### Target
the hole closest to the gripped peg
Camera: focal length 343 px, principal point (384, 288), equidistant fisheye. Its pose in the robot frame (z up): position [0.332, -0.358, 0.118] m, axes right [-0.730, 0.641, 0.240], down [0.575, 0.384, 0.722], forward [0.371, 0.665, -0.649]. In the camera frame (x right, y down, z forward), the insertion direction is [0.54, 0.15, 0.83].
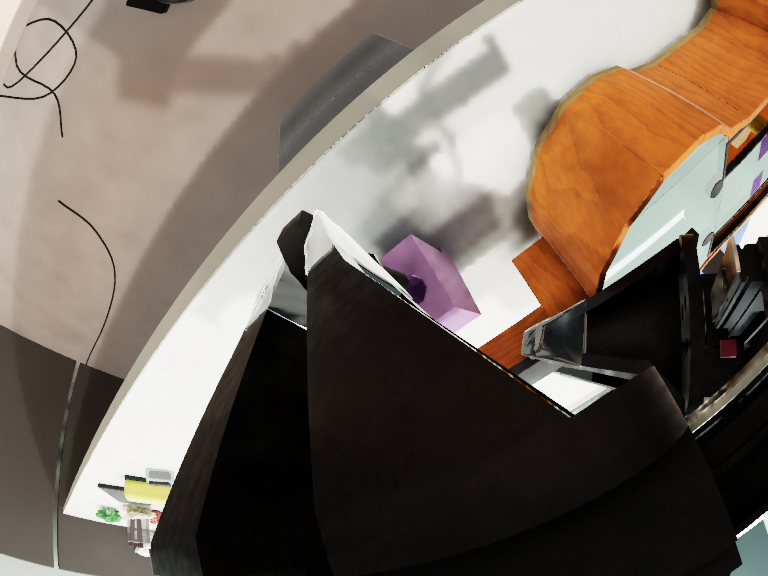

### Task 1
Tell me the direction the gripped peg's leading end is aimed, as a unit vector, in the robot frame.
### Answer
[0.07, 0.92, -0.38]
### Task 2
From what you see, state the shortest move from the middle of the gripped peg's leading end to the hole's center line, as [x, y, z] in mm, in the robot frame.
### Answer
[-0.5, 1.1, 3.3]
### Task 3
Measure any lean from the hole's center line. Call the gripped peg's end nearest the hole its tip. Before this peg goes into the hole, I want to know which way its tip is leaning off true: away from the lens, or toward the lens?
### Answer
Away from the lens
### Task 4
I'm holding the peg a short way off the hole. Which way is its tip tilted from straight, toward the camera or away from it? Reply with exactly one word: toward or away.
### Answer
away
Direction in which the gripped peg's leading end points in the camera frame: [0.45, 0.12, 0.89]
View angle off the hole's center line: 29 deg
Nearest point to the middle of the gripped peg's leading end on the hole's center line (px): (408, 290)
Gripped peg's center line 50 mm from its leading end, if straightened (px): (313, 254)
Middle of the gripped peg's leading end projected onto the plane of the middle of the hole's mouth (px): (406, 284)
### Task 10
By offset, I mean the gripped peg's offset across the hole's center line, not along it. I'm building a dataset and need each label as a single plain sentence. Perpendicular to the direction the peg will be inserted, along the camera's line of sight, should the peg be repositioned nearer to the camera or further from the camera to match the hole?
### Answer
It should be repositioned nearer to the camera.
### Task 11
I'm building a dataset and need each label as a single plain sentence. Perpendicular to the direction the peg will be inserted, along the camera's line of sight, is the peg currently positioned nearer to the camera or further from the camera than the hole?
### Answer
It is positioned further from the camera.
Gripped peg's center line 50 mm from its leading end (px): (328, 258)
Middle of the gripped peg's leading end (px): (403, 283)
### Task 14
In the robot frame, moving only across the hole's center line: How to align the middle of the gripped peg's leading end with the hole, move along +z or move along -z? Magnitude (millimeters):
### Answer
+z, 3 mm
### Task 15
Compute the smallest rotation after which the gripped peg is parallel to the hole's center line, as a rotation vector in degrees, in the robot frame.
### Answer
[5, 1, 4]
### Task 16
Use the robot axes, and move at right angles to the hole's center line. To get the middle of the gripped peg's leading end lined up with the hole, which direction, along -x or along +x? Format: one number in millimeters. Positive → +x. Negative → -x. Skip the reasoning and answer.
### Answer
0
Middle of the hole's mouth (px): (411, 291)
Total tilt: 6 deg
